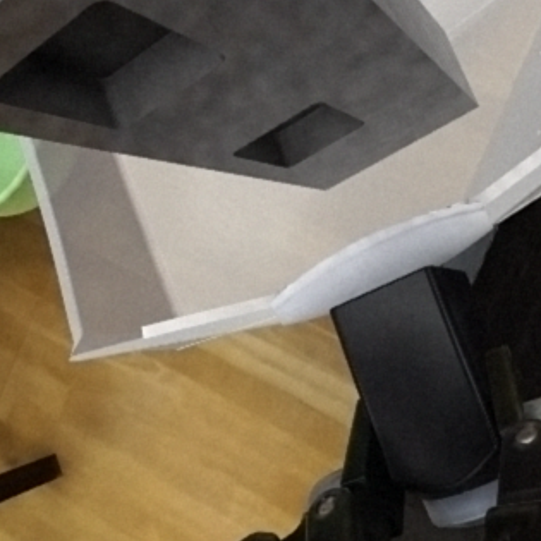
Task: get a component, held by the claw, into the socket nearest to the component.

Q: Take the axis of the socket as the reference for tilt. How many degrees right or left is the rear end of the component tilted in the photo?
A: 3° left.

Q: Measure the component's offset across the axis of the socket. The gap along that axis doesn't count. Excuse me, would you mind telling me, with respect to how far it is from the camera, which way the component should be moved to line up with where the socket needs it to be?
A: Farther from the camera

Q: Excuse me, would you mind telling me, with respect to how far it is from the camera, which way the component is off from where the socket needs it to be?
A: Too near the camera

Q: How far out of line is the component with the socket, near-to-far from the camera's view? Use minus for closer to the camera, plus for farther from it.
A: -13.1 mm

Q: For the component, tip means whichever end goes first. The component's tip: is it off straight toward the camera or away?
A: Away, by 5°.

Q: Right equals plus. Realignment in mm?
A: -10.6 mm

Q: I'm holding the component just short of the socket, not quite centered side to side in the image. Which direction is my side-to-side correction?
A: Leftward.
